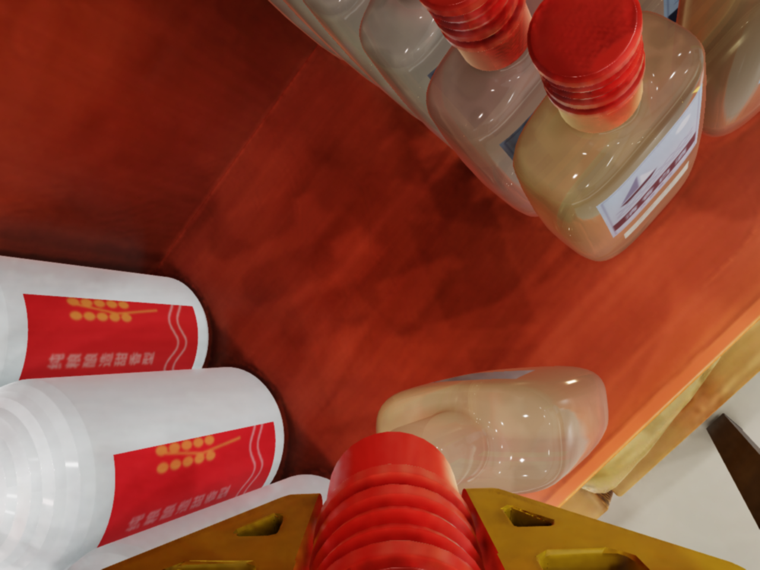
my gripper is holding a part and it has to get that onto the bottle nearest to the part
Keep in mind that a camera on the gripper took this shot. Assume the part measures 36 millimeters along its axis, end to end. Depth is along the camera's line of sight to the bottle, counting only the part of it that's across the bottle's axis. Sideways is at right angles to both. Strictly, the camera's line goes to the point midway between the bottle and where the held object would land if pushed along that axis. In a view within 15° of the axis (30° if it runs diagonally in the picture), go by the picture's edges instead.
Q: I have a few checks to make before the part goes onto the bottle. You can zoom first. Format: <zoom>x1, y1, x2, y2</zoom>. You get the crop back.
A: <zoom>200, 190, 580, 570</zoom>
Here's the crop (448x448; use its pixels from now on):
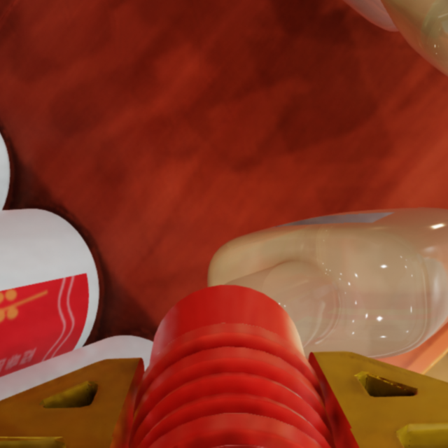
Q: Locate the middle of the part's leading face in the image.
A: x=226, y=354
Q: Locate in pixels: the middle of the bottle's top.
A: x=249, y=325
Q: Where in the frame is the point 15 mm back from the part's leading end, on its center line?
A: x=229, y=415
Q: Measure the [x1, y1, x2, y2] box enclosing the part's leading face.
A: [152, 283, 301, 423]
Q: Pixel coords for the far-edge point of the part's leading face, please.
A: x=166, y=395
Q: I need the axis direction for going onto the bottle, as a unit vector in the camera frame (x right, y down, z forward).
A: [0.43, 0.08, 0.90]
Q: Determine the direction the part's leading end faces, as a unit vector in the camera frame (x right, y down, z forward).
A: [0.00, -0.14, 0.99]
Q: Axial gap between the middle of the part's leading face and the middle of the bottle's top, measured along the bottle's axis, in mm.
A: 37.7 mm
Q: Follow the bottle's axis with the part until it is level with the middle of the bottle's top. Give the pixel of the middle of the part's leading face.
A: x=308, y=308
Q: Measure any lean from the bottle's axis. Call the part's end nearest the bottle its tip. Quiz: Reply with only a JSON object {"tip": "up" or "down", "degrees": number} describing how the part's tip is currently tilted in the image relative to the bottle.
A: {"tip": "up", "degrees": 24}
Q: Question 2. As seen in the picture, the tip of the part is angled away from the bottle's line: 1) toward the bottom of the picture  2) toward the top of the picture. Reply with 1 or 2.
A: 2
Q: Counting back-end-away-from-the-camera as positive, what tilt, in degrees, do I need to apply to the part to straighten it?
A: 16 degrees
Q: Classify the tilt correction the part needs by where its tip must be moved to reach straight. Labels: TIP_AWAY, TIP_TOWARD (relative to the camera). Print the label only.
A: TIP_TOWARD
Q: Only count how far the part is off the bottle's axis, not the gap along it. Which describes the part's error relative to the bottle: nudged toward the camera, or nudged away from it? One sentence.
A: It's nudged toward the camera.
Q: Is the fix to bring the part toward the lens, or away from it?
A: Away from the lens, 12.6 mm.
